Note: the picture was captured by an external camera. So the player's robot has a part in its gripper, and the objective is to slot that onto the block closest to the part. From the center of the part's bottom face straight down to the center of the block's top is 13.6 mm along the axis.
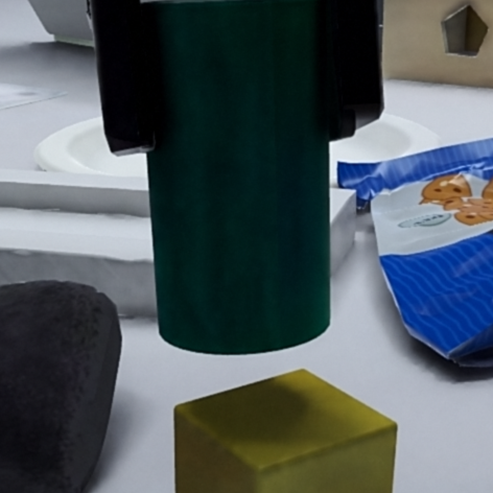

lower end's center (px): [244, 328]
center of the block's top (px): [283, 412]
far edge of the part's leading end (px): [246, 303]
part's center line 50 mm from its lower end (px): [228, 32]
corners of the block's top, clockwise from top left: [171, 402], [305, 366], [401, 423], [257, 469]
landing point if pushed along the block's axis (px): [246, 397]
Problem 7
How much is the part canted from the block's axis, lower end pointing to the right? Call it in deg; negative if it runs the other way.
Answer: 2
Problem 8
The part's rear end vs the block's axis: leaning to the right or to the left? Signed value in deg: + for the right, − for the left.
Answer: -2
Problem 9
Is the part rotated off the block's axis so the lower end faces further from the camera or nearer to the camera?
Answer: nearer
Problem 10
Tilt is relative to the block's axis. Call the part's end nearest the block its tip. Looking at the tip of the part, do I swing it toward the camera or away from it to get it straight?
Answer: Away
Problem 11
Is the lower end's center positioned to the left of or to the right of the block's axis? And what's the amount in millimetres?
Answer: left, 7 mm
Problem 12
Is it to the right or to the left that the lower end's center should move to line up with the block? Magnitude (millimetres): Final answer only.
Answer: right, 7 mm
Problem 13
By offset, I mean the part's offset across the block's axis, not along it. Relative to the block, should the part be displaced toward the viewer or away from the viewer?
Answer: Toward the viewer
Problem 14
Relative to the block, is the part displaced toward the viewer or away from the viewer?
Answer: Away from the viewer
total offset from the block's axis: 10 mm
